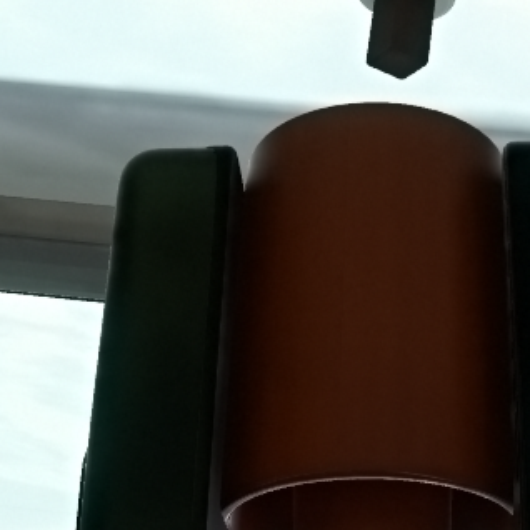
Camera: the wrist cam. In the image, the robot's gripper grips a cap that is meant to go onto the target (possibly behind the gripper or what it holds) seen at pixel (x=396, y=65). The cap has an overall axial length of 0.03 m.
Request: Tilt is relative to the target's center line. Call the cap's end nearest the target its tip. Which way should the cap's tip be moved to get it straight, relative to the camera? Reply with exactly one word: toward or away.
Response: toward
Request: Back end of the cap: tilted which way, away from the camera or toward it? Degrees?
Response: Toward the camera, 5°
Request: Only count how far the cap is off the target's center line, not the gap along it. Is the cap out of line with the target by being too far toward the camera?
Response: Yes
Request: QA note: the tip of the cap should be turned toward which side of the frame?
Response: Right
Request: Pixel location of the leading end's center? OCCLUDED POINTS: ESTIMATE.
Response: (377, 172)
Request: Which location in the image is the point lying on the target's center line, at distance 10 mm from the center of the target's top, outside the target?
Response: (380, 185)
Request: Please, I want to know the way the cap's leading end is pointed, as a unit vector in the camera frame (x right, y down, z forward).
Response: [0.00, -0.84, 0.54]
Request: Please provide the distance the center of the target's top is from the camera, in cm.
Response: 11.2 cm
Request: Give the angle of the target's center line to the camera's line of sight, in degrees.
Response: 59 degrees
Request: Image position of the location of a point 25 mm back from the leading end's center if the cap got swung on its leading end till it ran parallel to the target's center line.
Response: (331, 526)
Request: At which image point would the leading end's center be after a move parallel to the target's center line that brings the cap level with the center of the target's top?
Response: (392, 54)
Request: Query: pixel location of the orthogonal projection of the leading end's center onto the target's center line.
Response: (381, 182)
